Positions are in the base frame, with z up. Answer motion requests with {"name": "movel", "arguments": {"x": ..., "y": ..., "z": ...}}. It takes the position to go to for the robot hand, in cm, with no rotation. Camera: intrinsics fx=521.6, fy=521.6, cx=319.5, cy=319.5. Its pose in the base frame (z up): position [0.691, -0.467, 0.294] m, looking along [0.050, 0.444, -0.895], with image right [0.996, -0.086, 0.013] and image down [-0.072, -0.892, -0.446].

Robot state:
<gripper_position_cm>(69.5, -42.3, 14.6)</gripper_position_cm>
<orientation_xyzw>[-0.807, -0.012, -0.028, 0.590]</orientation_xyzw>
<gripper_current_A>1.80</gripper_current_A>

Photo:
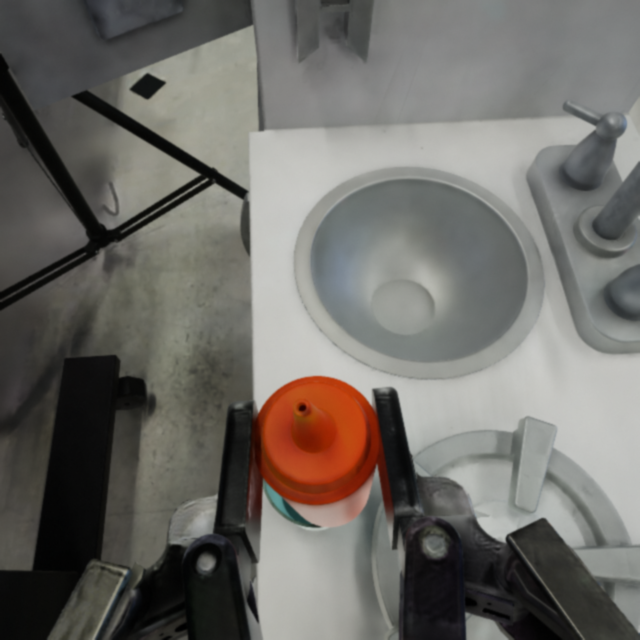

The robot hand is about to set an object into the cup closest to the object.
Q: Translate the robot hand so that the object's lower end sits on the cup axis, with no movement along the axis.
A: {"name": "movel", "arguments": {"x": 69.0, "y": -41.6, "z": 14.6}}
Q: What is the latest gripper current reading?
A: 1.80 A
